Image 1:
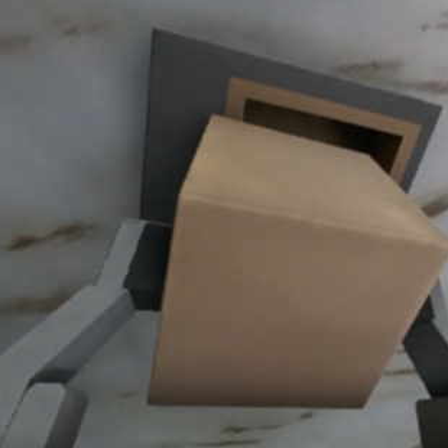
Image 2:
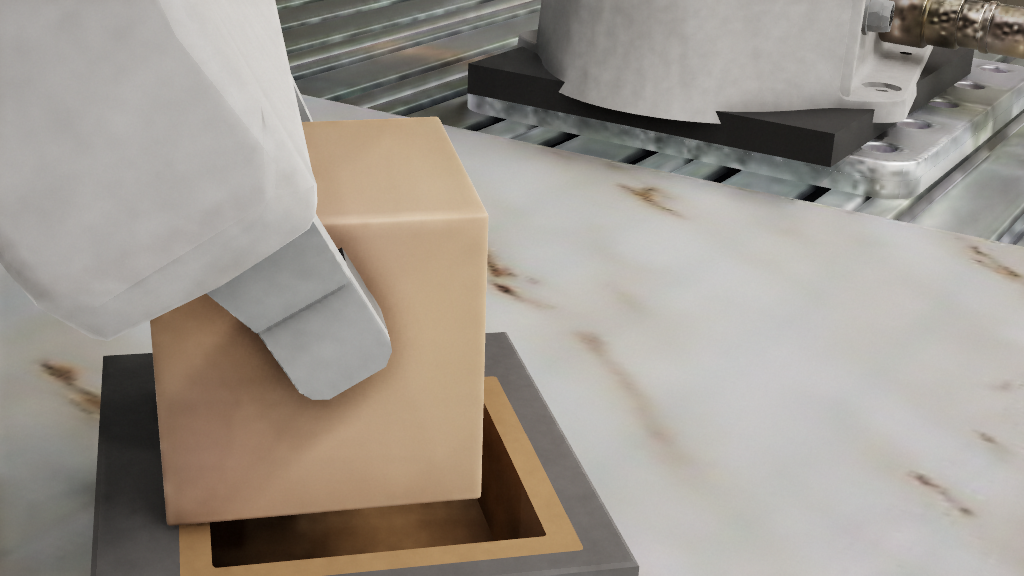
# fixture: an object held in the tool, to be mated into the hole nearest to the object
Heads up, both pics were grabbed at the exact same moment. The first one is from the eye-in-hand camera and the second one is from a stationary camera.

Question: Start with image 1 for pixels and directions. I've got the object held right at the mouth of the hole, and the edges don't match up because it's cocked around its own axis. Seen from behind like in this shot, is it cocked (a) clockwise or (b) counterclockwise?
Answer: a

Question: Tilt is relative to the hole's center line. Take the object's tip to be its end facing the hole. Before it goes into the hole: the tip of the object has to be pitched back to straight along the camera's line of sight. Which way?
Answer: Away from the lens

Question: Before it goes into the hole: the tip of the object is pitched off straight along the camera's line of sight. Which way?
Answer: Toward the lens

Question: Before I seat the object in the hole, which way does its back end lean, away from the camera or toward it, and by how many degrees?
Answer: Away from the camera, by 2 degrees.

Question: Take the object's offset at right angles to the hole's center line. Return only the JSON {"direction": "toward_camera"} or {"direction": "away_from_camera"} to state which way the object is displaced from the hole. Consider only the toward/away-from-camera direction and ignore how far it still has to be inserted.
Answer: {"direction": "away_from_camera"}

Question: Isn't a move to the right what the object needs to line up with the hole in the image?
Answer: Yes

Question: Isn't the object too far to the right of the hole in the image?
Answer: No
